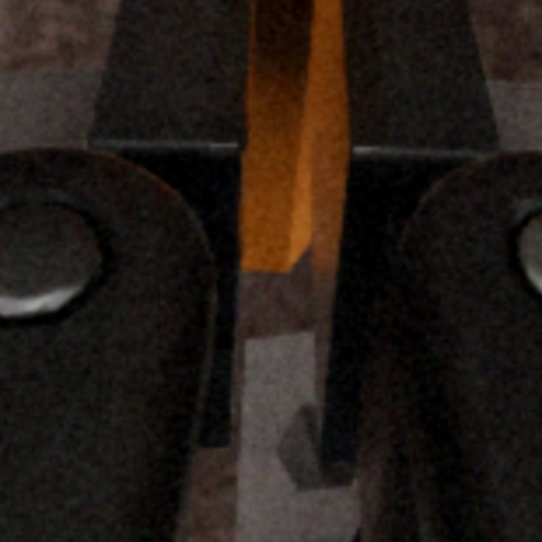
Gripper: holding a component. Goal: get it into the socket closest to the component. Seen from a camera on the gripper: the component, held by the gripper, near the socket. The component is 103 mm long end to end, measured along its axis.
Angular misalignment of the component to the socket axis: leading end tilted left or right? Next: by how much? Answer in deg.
15° left

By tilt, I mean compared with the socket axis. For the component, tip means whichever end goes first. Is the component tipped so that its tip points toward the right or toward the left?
Its tip points toward the left.

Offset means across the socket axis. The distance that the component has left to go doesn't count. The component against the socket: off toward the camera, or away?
away

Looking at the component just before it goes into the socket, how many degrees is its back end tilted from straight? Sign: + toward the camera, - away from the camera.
+4°

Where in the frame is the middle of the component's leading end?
(266, 239)

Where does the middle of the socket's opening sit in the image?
(324, 444)

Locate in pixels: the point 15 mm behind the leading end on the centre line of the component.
(276, 109)

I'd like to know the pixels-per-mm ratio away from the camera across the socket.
9.4

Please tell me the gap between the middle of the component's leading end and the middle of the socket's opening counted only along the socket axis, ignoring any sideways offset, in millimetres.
26

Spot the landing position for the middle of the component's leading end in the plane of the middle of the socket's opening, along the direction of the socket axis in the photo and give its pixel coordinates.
(321, 422)

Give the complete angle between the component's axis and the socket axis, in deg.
15
